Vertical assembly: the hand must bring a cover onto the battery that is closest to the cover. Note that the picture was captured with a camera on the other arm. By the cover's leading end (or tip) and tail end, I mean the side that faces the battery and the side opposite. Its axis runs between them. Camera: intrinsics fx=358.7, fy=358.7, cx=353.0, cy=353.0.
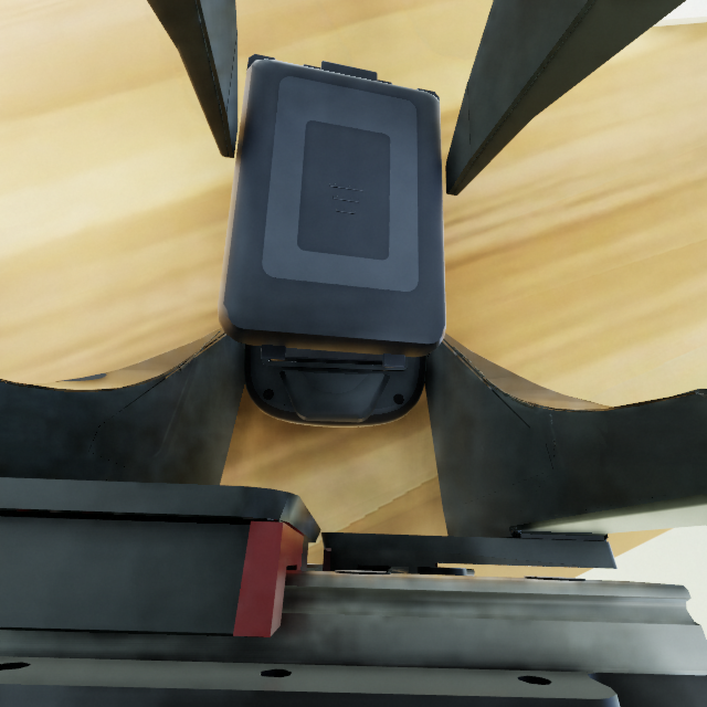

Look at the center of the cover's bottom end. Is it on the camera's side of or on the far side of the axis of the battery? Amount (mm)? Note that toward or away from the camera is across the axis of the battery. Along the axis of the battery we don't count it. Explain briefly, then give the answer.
Leading end at (341, 208), battery at (339, 269)
Gap along the axis ≈ 39.4 mm
Pushed straight on, it lands at (341, 269)
Its miss has a component of 0.5 px towards the camera
Scale that way ≈ 2.36 px/mm
Offset = 0.5 / 2.36 = 0.2 mm
So: Camera's side, 0.2 mm

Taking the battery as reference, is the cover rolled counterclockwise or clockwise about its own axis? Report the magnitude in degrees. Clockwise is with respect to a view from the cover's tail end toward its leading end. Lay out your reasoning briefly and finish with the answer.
Across its leading end, its midline runs from (231, 192) to (440, 222)
Matched to the battery, that would run from (232, 192) to (440, 223)
So it's rolled about 0°
So: 0 degrees

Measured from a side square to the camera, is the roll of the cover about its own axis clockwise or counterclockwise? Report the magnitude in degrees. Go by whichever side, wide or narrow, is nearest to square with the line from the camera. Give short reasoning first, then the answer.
Across its leading end, its midline runs from (231, 192) to (440, 222)
Square to the camera, that would run from (235, 176) to (439, 238)
So it's rolled about 10° counterclockwise
So: Counterclockwise, 10 degrees

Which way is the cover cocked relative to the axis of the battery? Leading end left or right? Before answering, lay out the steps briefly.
Leading end at (341, 208)
10 mm back along its center line: (347, 185)
If it were straight, that would be at (341, 184)
The difference has a component of 5.7 px right
At about 3.88 px/mm, that's 5.7 / 3.88 = 1.5 mm
Its tail end leans asin(1.5 / 10) = 9° that way, so its leading end points left
So: Left

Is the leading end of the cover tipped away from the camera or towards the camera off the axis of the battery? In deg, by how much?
0 degrees

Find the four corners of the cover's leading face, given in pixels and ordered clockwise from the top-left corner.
(248, 60), (437, 99), (444, 371), (211, 355)

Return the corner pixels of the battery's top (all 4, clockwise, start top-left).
(283, 184), (403, 191), (402, 364), (267, 358)

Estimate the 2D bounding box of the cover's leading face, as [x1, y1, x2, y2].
[211, 60, 444, 371]

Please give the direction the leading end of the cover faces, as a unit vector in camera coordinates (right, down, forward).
[-0.18, 0.22, 0.96]
